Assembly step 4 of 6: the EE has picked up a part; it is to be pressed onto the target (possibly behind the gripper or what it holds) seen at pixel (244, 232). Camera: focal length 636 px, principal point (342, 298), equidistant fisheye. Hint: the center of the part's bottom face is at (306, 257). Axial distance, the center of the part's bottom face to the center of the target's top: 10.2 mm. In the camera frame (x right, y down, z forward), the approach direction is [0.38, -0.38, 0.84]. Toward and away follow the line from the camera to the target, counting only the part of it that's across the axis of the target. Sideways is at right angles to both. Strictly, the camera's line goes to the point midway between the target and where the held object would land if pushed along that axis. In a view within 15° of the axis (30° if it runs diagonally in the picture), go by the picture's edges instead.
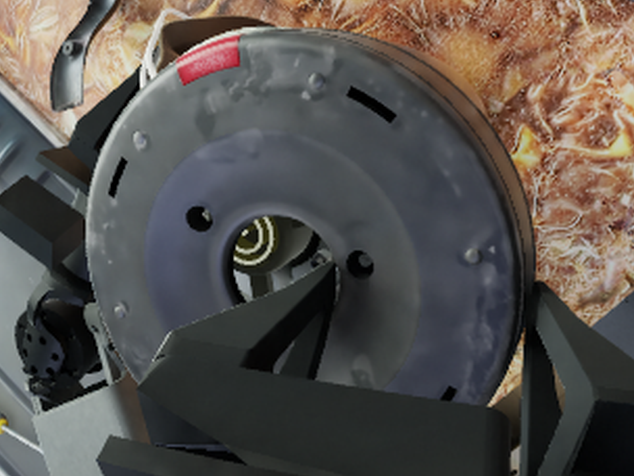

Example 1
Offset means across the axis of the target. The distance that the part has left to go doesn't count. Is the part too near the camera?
Yes
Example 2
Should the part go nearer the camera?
No
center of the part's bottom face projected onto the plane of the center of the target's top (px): (318, 247)
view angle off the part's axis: 28°
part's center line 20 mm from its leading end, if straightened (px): (279, 277)
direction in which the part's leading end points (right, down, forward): [0.33, -0.34, 0.88]
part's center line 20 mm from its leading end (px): (282, 274)
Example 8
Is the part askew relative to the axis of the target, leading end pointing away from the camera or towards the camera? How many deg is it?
4° away
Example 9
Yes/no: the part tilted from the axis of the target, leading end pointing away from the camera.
yes
